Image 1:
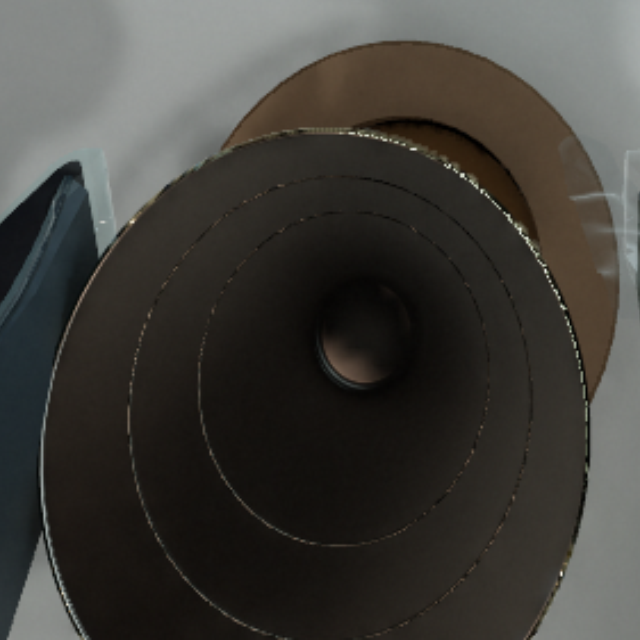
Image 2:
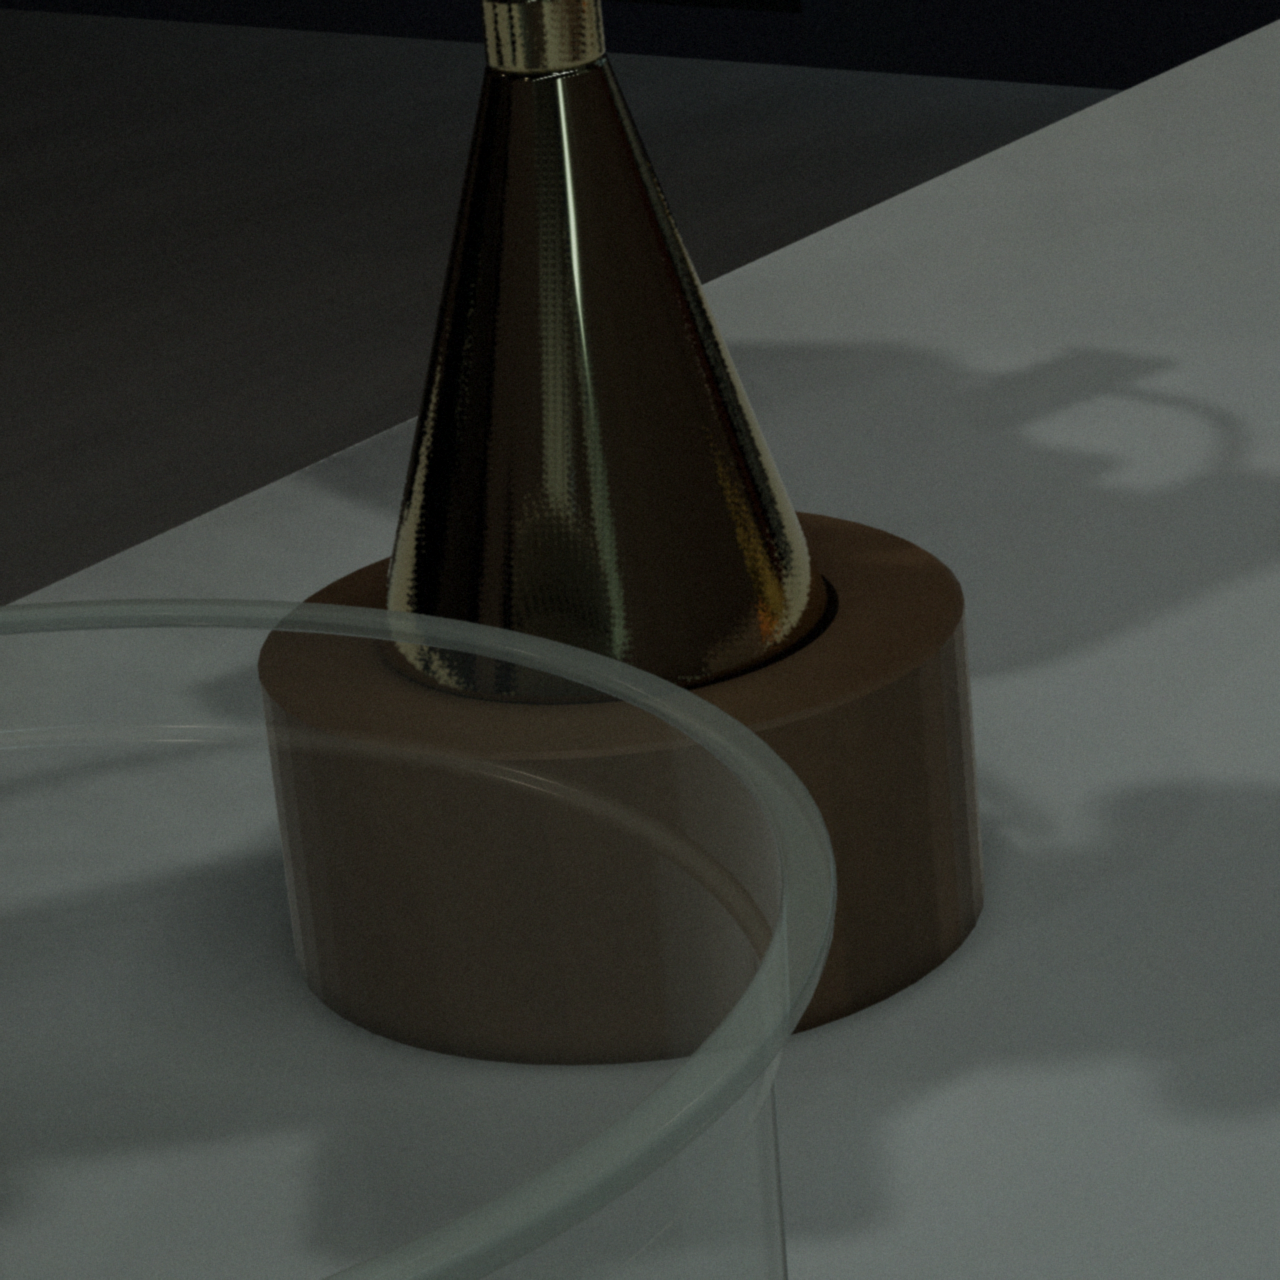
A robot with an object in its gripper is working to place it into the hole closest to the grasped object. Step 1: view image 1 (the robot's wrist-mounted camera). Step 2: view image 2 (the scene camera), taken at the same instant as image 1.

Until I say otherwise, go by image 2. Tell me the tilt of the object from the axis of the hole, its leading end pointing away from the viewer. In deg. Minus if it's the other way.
1
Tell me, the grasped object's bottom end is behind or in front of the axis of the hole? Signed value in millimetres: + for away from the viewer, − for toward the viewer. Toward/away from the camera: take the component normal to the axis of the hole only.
0
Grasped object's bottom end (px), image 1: [401, 272]
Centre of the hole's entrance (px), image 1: [399, 267]
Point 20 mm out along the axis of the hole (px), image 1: [391, 278]
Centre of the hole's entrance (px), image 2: [609, 619]
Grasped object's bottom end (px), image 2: [602, 618]
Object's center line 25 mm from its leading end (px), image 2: [581, 412]
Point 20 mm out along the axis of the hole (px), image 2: [592, 455]
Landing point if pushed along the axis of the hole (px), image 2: [602, 621]
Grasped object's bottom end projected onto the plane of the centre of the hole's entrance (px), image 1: [401, 272]
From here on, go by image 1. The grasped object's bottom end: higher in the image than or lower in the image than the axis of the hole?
Lower
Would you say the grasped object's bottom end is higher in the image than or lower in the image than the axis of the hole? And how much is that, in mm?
1 mm lower
